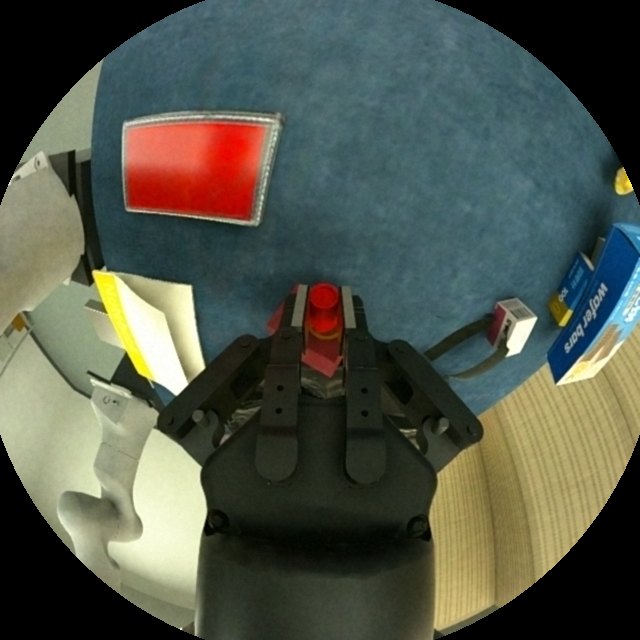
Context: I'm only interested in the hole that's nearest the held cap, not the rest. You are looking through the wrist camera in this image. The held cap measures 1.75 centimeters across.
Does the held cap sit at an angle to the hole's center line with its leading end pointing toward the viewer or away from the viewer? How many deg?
0°

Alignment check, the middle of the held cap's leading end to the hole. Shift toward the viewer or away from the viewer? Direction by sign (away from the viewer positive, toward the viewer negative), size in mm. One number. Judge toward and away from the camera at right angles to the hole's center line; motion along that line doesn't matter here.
+2.9

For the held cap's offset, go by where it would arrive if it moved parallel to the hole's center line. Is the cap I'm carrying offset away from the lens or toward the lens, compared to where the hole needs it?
It's offset toward the lens.

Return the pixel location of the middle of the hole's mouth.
x=326, y=321

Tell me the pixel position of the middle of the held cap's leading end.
x=323, y=320

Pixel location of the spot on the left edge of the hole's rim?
x=310, y=320

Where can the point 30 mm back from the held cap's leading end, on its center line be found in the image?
x=324, y=296

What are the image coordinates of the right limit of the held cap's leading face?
x=335, y=321

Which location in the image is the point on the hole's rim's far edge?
x=327, y=308

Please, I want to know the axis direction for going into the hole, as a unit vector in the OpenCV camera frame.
[-0.02, 0.47, 0.88]

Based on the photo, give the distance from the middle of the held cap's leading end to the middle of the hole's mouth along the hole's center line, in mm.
6.6 mm

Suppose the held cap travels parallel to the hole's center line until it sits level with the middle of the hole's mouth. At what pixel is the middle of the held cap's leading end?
x=322, y=325

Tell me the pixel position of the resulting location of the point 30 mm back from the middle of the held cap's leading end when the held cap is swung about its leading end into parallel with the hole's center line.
x=324, y=296
